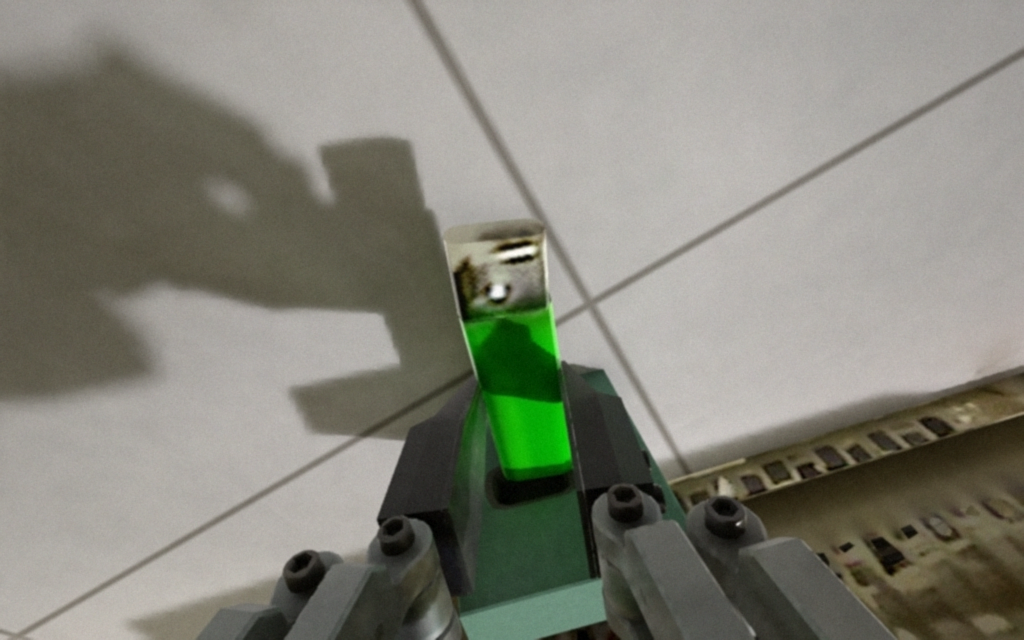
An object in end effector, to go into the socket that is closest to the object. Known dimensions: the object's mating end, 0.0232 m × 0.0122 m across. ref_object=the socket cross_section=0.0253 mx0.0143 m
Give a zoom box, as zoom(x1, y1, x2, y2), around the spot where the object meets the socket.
zoom(330, 230, 720, 620)
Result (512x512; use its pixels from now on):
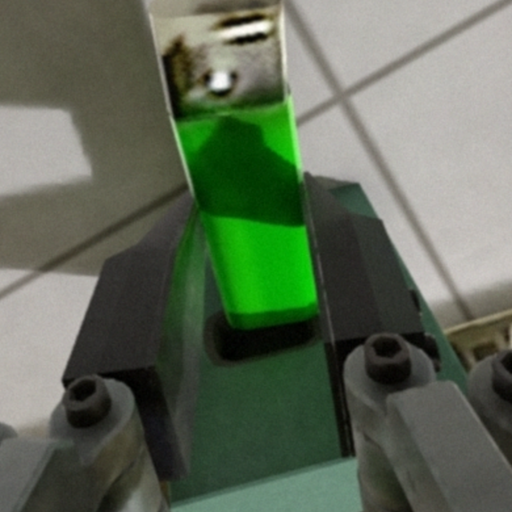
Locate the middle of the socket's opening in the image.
(263, 327)
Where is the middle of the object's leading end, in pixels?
(272, 304)
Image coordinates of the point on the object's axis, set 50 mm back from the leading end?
(240, 140)
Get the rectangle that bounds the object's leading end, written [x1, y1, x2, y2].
[226, 281, 320, 330]
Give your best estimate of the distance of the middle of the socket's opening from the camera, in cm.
15.8 cm
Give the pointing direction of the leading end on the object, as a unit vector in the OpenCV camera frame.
[0.16, 0.82, 0.54]
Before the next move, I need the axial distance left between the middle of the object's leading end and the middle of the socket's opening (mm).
3.8 mm
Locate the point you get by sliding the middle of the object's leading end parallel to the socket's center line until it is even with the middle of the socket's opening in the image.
(274, 314)
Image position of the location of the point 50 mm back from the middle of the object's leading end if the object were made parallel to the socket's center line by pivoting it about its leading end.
(244, 140)
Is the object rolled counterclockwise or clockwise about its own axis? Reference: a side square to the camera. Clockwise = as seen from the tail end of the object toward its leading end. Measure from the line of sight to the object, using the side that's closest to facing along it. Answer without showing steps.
Clockwise
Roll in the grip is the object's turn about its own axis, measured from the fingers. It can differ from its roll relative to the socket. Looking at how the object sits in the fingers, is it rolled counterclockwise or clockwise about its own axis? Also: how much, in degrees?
Counterclockwise, 3°
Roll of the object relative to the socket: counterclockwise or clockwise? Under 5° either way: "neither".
Clockwise
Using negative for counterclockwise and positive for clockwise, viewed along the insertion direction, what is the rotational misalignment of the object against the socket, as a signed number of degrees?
+7°
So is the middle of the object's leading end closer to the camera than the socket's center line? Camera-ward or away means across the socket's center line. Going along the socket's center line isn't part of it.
No
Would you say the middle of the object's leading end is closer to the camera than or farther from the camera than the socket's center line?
Farther
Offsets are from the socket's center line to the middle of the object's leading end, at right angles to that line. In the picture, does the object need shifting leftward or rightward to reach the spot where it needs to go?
It needs shifting leftward.
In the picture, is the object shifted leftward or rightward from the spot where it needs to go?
It's shifted rightward.
